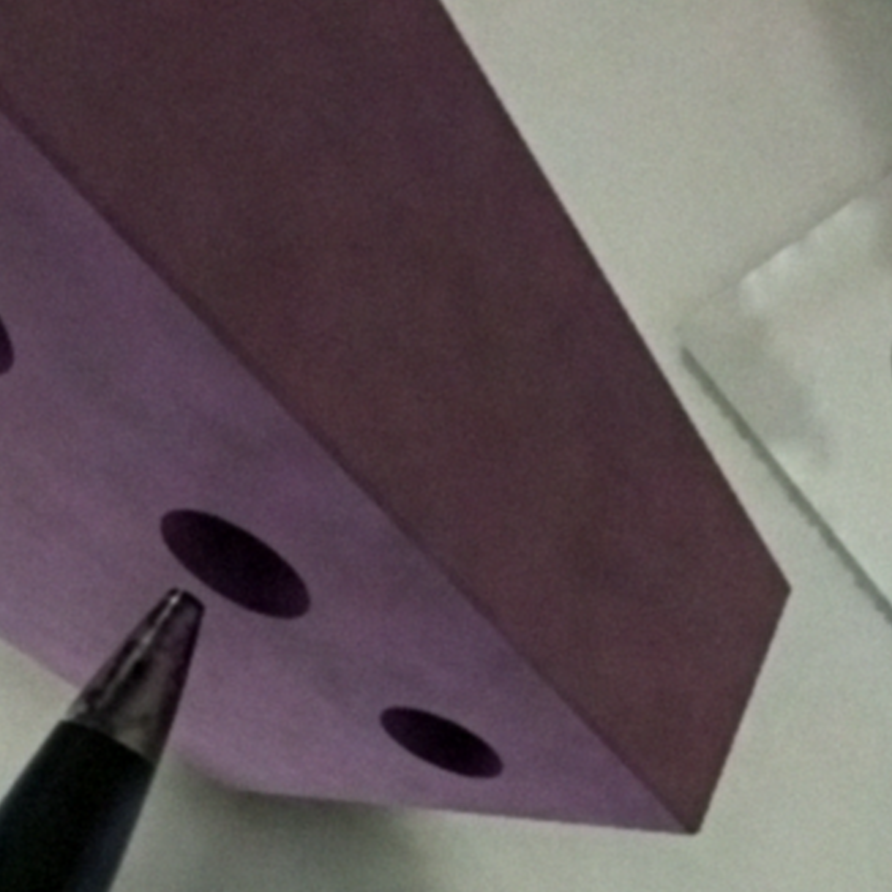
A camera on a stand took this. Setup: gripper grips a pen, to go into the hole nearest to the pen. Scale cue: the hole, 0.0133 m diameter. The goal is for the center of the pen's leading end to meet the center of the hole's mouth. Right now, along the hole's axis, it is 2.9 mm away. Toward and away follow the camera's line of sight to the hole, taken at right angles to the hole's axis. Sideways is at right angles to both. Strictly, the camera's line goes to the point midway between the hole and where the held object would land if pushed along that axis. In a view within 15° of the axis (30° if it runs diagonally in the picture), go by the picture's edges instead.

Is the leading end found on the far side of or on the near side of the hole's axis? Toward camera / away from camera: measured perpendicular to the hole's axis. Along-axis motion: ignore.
Far side
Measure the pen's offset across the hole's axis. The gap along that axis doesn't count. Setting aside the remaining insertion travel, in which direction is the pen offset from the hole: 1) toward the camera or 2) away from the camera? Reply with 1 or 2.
2
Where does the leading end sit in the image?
(187, 600)
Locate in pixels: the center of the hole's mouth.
(235, 567)
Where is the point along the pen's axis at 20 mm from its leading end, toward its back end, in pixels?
(74, 809)
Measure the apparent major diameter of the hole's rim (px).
173 px
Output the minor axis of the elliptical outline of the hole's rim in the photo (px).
68 px
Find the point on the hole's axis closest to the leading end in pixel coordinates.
(219, 597)
